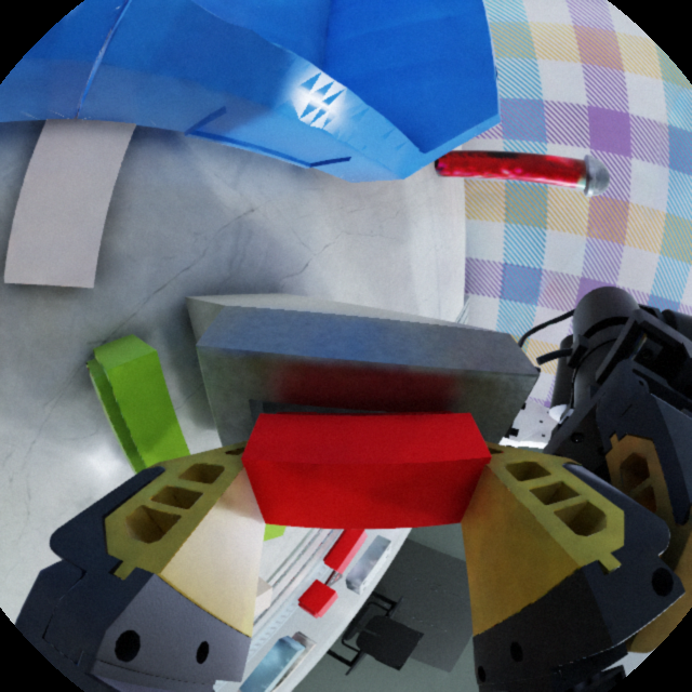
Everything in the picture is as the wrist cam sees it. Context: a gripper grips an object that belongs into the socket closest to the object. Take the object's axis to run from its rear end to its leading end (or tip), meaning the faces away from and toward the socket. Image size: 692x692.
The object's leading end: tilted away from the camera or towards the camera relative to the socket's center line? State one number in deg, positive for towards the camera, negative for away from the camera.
-9

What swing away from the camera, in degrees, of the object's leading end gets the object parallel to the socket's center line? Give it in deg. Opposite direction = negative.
-9

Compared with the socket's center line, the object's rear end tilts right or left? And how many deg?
1° left

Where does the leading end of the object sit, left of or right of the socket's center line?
Right

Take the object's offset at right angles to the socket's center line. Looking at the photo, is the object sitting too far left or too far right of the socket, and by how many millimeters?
Too far right, 6.9 mm

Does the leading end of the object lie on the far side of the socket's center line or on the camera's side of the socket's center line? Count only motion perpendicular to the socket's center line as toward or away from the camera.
Camera's side

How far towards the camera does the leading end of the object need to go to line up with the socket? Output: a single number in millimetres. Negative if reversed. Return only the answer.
-3.3

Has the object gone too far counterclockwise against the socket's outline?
Yes

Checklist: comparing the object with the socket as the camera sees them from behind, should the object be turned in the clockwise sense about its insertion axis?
Yes

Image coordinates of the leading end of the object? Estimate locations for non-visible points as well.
(364, 443)

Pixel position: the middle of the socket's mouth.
(344, 440)

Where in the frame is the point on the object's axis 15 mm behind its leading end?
(365, 477)

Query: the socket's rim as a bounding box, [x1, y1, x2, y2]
[248, 399, 446, 468]

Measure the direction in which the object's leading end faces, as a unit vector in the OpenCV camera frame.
[0.03, -0.42, 0.91]

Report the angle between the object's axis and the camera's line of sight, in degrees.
43

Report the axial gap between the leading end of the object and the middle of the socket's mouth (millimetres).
4.0

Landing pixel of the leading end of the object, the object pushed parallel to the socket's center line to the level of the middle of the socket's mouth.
(364, 434)

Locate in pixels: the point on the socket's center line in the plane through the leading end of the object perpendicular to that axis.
(344, 449)

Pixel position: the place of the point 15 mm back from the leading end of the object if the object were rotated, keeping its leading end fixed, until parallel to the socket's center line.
(366, 481)
